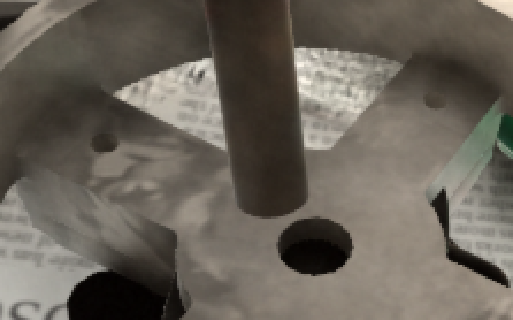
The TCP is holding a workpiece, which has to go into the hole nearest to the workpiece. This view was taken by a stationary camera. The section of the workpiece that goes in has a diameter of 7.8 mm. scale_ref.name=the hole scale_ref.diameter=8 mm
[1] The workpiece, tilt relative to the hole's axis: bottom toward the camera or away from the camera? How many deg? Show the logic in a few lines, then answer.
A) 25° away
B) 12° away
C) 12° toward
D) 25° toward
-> Bottom at [272, 195]
20 mm back along its center line: [251, 39]
If it were straight, that would be at [273, 66]
The difference has a component of 30.6 px away from the camera
At about 7.24 px/mm, that's 30.6 / 7.24 = 4.2 mm
Its upper end leans asin(4.2 / 20) = 12° that way, so its bottom points toward the camera
=> C

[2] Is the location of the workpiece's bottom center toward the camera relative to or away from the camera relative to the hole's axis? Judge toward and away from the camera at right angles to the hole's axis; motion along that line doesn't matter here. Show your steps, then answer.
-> Bottom at [272, 195], hole at [315, 245]
Gap along the axis ≈ 10.2 mm
Pushed straight in, it lands at [271, 251]
Its miss has a component of 5.7 px toward the camera
Scale that way ≈ 6.97 px/mm
Offset = 5.7 / 6.97 = 0.8 mm
=> Toward

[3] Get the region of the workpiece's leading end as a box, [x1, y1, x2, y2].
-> [234, 172, 309, 218]

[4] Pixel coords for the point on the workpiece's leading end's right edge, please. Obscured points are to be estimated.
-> [309, 192]

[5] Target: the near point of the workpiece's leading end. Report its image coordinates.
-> [270, 218]

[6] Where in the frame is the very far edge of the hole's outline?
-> [315, 217]

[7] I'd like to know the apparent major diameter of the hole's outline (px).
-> 73 px

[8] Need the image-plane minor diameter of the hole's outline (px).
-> 56 px

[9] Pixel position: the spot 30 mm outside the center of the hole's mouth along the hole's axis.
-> [324, 65]

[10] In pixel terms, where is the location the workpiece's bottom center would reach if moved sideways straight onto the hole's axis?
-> [318, 190]
